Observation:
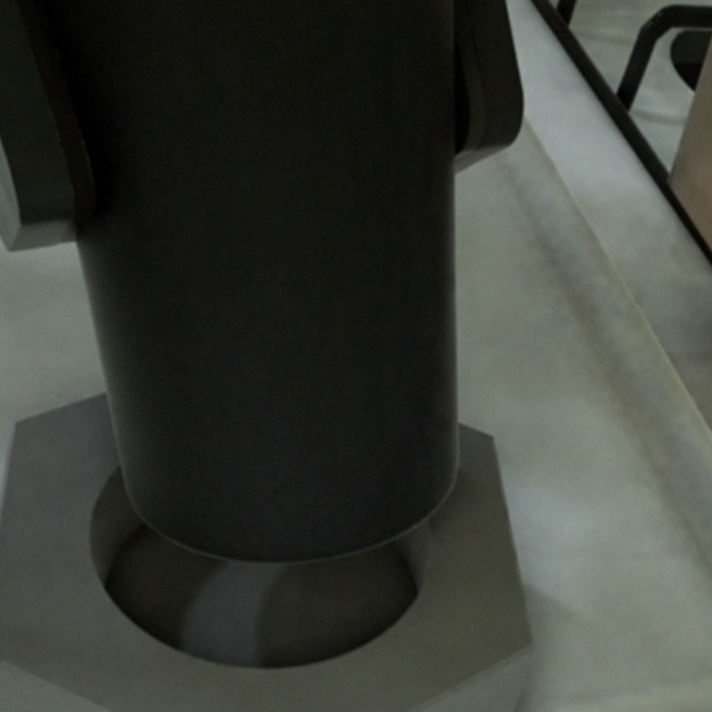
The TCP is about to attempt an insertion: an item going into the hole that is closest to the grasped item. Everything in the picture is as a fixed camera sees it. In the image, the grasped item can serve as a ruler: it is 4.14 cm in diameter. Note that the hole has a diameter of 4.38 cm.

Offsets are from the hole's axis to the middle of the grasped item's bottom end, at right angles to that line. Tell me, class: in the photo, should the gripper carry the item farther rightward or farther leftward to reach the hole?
It should carry it farther leftward.

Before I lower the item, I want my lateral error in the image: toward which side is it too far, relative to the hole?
The right.

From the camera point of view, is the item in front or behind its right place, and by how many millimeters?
Behind, 3 mm

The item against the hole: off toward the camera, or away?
away

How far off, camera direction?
3 mm too far from the camera.

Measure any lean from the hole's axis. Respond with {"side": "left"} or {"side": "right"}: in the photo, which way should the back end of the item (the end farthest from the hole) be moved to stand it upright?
{"side": "right"}

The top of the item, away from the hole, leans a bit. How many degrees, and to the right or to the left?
7° to the left

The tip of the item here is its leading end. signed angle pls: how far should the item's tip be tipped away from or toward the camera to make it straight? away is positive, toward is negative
+14°

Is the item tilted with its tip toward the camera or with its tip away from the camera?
It's tilted 14° with its tip toward the camera.
